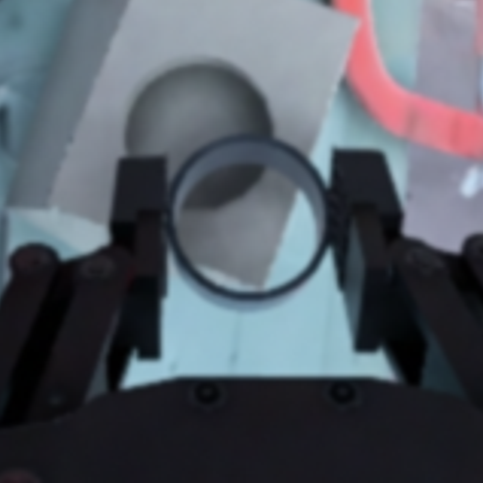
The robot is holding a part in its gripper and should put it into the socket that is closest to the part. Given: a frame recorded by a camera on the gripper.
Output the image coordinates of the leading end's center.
(245, 231)
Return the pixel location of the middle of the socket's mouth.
(196, 131)
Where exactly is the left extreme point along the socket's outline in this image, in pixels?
(118, 132)
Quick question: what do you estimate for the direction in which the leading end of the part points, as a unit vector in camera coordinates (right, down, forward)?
[0.02, 0.39, 0.92]
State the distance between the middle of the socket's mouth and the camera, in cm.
20.4 cm
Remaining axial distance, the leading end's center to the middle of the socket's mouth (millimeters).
Hard to tell when looking along the axis: roughly 5 to 26 mm. A side view would settle it.
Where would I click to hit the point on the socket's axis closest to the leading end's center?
(192, 123)
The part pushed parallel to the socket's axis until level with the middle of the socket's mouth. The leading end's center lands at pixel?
(246, 233)
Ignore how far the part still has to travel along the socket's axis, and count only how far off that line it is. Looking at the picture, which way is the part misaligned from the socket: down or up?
Down
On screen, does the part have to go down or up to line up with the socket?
Up
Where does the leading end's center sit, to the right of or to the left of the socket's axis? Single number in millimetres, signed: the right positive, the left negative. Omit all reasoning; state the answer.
10.0
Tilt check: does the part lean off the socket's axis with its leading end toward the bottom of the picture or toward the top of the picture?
Down
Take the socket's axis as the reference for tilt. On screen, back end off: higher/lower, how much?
Higher, 9°
